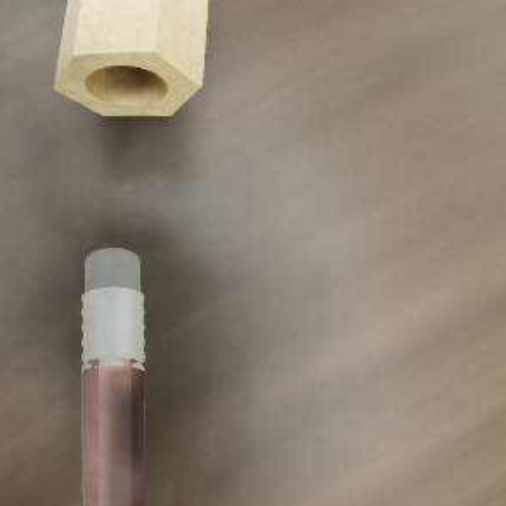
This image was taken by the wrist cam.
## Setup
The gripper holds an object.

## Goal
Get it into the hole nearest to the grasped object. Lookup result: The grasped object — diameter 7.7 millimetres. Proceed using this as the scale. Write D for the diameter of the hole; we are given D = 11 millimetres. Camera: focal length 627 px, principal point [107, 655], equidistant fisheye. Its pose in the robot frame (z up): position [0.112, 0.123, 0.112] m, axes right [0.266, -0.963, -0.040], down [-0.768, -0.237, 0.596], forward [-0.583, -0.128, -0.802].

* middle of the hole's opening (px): [126, 86]
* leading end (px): [112, 255]
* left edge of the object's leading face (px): [84, 255]
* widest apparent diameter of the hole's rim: 83 px
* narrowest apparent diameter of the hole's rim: 40 px
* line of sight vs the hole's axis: 57 degrees
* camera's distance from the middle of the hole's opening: 9.6 cm
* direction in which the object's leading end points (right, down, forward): [-0.01, -0.97, -0.23]
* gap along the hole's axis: 26.9 mm
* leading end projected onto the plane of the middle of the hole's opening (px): [130, 86]
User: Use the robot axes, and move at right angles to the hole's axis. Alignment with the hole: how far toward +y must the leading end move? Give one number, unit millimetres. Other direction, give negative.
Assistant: +0.6
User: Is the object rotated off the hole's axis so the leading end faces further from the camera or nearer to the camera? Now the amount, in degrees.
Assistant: further, 5 degrees
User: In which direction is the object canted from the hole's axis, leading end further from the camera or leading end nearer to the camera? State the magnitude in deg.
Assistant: further, 5 degrees
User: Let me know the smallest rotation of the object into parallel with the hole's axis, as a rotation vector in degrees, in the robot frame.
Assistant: [-1, -5, -5]
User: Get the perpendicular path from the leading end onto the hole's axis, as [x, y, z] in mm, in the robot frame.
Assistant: [-0.1, 0.6, -0.1]
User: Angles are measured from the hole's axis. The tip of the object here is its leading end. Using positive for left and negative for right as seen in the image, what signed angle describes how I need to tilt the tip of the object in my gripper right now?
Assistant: -5°
